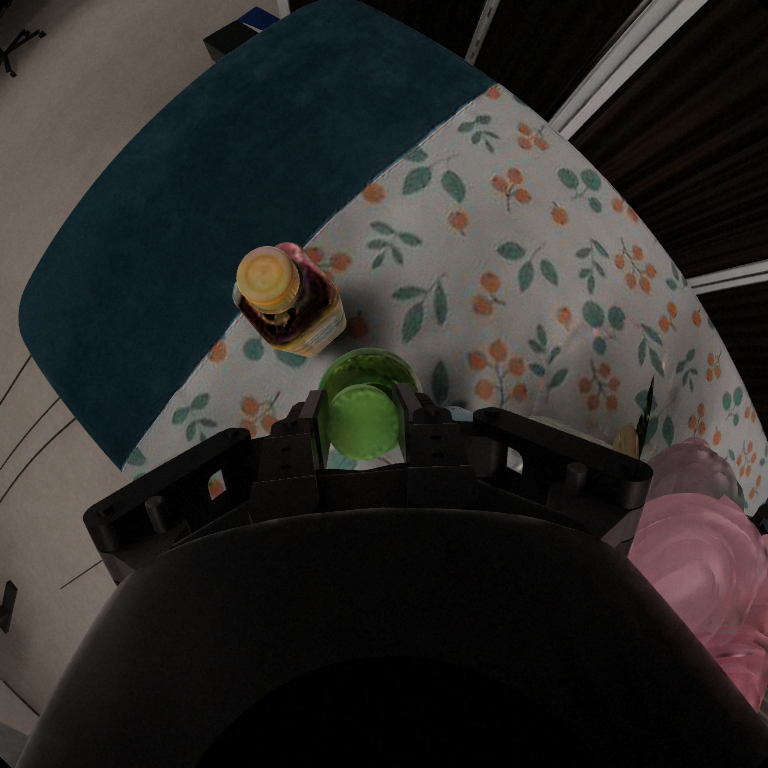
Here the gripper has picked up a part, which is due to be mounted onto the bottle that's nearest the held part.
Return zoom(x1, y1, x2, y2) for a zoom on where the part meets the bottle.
zoom(290, 350, 420, 480)
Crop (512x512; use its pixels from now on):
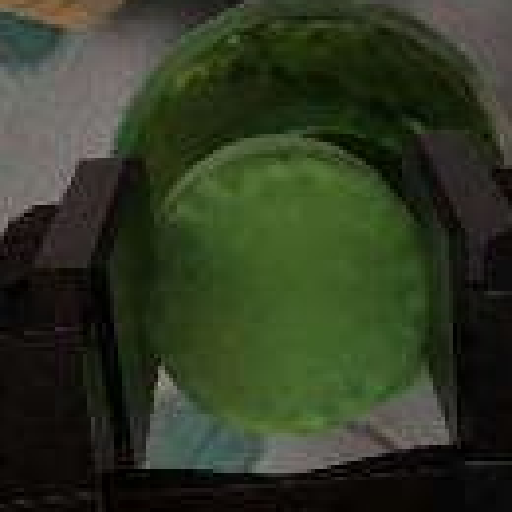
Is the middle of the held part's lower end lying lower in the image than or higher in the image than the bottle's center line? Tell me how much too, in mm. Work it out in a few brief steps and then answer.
Leading end at (281, 268), bottle at (327, 245)
Gap along the axis ≈ 8.2 mm
Pushed straight on, it lands at (281, 258)
Its miss has a component of 12.9 px down in the image
Scale that way ≈ 8.66 px/mm
Offset = 12.9 / 8.66 = 1.5 mm
Answer: 1.5 mm lower
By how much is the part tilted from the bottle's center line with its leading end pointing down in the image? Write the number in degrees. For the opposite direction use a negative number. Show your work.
Leading end at (281, 268)
10 mm back along its center line: (284, 283)
If it were straight, that would be at (281, 281)
The difference has a component of 1.8 px down in the image
At about 9.68 px/mm, that's 1.8 / 9.68 = 0.2 mm
Its rear end leans asin(0.2 / 10) = 1° that way, so its leading end points up in the image
Answer: -1
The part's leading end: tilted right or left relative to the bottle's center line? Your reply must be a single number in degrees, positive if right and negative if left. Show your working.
Leading end at (281, 268)
10 mm back along its center line: (284, 283)
If it were straight, that would be at (281, 281)
The difference has a component of 3.1 px right
At about 9.8 px/mm, that's 3.1 / 9.8 = 0.3 mm
Its rear end leans asin(0.3 / 10) = 2° that way, so its leading end points left
Answer: -2
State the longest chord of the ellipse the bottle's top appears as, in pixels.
228
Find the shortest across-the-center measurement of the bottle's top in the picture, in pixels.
223
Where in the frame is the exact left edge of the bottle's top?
(213, 245)
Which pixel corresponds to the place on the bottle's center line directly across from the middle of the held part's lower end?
(330, 254)
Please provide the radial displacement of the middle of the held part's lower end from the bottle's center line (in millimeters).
5.5
